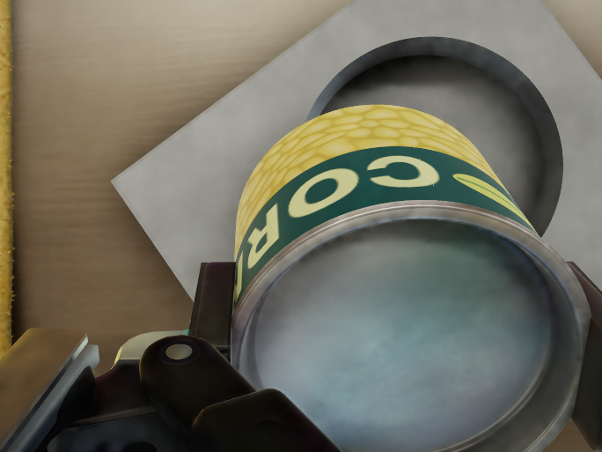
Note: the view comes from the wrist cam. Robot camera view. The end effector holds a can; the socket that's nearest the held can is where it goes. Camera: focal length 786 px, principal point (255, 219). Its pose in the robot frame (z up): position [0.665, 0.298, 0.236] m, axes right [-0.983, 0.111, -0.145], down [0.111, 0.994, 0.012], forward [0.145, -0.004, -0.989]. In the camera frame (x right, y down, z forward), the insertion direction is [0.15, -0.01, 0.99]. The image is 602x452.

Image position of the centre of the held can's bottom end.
(367, 230)
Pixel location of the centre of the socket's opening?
(426, 167)
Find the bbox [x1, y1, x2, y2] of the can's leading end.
[236, 103, 500, 340]
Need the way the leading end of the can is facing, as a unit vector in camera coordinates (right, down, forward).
[0.00, -0.44, 0.90]
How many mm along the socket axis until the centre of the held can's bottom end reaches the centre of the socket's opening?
Hard to tell when looking along the axis: roughly 1 to 23 mm. A look from the side would help.
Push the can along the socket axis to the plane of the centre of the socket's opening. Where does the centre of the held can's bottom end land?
(367, 229)
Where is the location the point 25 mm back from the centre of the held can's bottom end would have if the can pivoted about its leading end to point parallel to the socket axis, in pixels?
(367, 233)
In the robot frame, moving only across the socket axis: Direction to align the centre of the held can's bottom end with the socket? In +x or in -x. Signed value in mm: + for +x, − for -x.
-17
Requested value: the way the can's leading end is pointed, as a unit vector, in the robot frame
[0.08, -0.44, -0.90]
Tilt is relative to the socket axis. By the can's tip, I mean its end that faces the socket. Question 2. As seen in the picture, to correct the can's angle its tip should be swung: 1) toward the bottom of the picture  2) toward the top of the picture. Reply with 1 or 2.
1
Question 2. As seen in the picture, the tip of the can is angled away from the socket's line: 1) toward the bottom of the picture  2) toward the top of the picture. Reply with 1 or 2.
2
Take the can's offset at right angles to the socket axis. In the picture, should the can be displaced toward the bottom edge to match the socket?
No
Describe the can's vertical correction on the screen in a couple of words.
Move it up
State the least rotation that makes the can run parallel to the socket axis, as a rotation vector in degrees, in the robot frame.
[26, 5, 0]
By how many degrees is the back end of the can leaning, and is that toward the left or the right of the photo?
7°, toward the right.
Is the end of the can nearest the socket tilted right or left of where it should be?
left
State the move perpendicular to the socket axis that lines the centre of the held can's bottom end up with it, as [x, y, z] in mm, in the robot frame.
[-16.8, -14.1, 0.0]
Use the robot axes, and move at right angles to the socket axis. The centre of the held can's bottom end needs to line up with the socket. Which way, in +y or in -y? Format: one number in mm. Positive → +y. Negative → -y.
-14
